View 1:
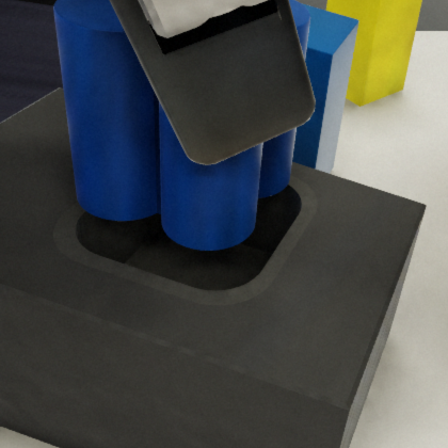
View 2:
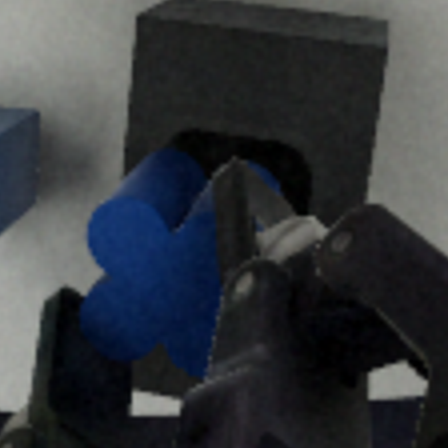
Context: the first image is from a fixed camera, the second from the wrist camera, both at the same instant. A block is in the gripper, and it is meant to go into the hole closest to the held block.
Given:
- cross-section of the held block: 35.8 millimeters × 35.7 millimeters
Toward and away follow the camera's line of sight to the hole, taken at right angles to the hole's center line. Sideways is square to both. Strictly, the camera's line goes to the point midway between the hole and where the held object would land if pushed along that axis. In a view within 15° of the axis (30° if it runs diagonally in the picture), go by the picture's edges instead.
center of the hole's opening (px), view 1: (197, 212)
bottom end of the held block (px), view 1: (191, 184)
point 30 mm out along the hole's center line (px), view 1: (197, 84)
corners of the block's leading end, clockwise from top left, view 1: (55, 204), (160, 121), (301, 167), (230, 263)
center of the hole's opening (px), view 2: (229, 210)
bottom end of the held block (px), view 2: (203, 226)
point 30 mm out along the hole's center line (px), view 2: (207, 254)
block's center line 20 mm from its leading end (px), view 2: (186, 256)
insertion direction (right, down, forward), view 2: [0.21, -0.19, 0.96]
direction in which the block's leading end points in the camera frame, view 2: [0.22, -0.18, 0.96]
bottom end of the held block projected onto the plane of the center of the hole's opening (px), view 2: (205, 223)
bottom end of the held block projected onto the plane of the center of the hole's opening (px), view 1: (191, 191)
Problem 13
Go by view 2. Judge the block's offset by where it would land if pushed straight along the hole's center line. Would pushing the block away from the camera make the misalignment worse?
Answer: Yes
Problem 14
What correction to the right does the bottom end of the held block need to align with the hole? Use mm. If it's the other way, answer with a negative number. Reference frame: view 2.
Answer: 4
